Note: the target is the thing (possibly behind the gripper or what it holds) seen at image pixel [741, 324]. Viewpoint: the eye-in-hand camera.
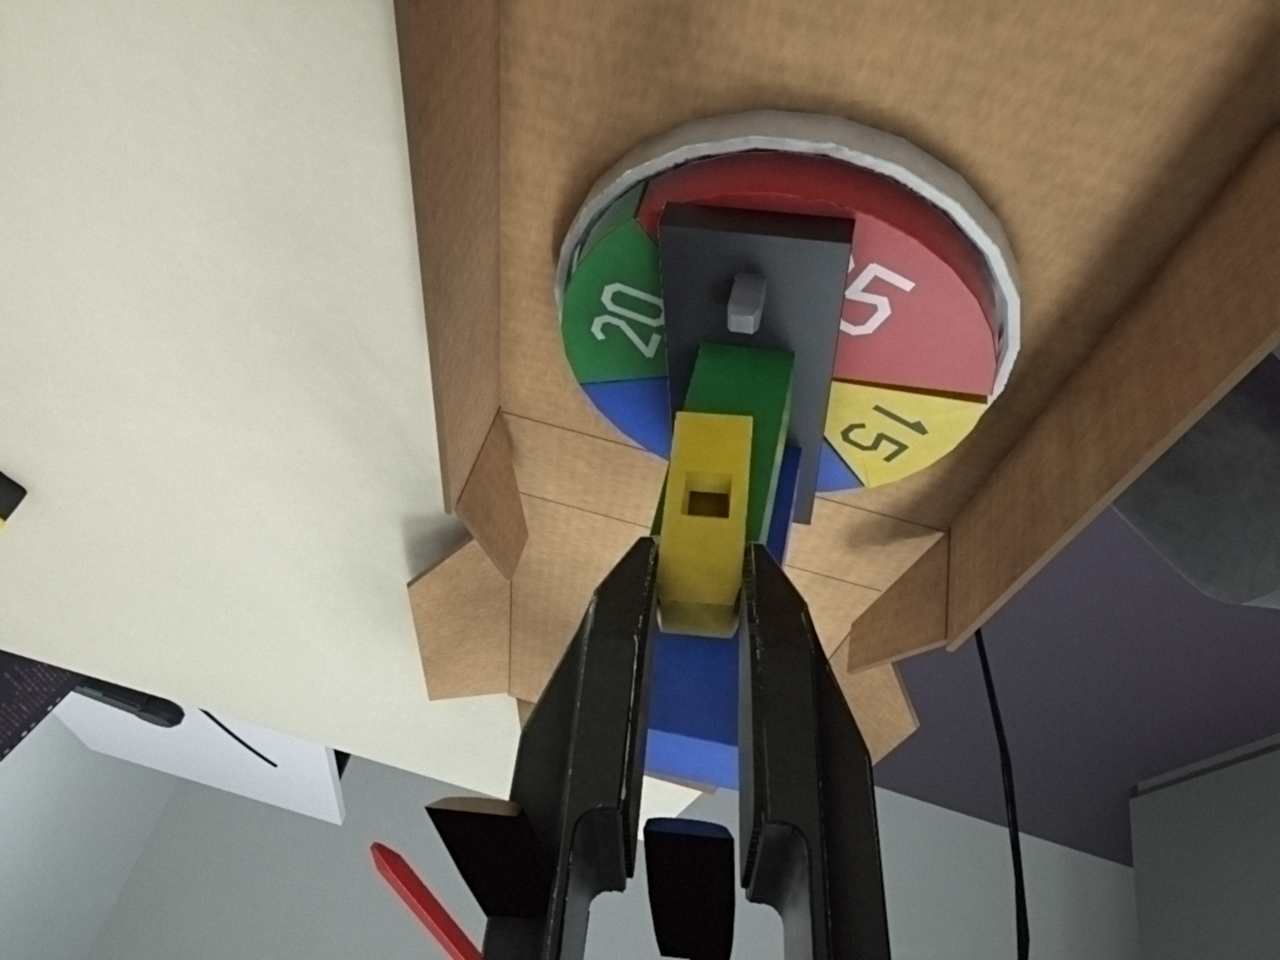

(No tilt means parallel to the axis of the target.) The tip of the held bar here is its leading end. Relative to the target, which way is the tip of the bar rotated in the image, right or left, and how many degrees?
Left, 6 degrees
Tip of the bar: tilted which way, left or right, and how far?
6° to the left
